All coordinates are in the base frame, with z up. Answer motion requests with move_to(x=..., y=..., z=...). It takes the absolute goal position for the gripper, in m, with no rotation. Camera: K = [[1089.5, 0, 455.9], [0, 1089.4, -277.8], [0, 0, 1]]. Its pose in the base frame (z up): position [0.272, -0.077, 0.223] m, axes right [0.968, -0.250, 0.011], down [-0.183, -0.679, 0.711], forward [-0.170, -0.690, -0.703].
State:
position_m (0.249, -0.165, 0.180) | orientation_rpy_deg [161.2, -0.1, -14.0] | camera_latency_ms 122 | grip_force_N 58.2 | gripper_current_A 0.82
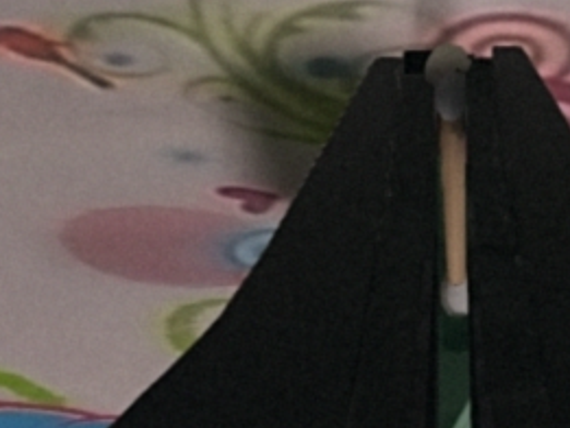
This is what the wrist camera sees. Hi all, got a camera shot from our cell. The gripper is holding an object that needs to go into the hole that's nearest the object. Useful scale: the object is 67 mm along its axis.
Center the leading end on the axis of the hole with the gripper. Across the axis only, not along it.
move_to(x=0.249, y=-0.165, z=0.182)
